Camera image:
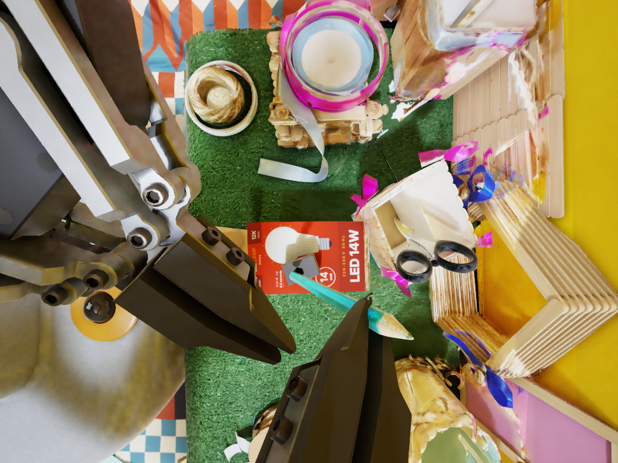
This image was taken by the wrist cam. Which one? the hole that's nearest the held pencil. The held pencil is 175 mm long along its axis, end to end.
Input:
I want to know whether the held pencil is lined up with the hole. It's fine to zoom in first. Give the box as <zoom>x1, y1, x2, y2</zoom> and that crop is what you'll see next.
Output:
<zoom>230, 240, 330, 340</zoom>
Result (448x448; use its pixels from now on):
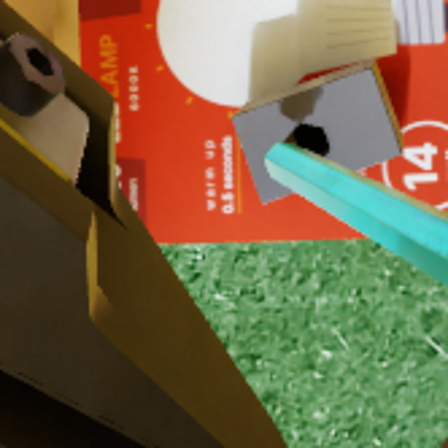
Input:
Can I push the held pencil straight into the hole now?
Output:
Not yet. Swing the held pencil's rear end 16.2° left and 2.4° down in the image, pivoting on its leading end. Move the held pencil 3.7 mm right and 1.0 mm up in the image. Then push it straight in.
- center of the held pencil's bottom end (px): [282, 160]
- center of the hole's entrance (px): [307, 145]
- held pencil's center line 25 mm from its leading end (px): [310, 174]
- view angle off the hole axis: 8.8°
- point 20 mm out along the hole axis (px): [299, 159]
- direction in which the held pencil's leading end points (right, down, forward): [-0.24, 0.05, 0.97]
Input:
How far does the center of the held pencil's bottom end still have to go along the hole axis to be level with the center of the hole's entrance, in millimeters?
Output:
Hard to tell from nearly end-on: about 0 to 27 mm. A look from the side would settle it.
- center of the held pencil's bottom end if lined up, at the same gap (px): [301, 155]
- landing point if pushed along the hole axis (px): [289, 150]
